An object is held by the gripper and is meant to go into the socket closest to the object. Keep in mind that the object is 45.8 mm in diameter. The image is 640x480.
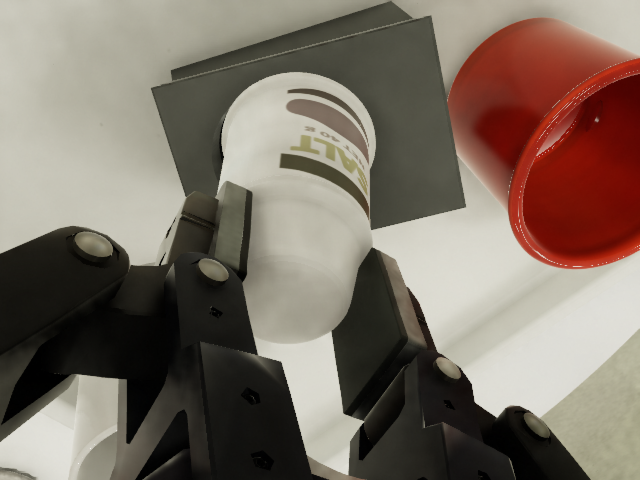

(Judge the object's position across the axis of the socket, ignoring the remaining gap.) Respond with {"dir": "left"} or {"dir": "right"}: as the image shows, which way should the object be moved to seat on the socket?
{"dir": "left"}

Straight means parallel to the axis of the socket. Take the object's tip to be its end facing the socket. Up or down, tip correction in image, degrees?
Down 21.6°

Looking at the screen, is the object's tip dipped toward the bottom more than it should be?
No

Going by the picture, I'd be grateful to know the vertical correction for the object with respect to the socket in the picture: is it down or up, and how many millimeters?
Down, 9.7 mm

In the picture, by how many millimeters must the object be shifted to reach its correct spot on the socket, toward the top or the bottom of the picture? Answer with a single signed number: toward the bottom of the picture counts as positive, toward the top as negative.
+9.7 mm

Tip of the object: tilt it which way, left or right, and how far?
2.2° to the left

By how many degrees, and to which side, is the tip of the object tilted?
2.2° to the right
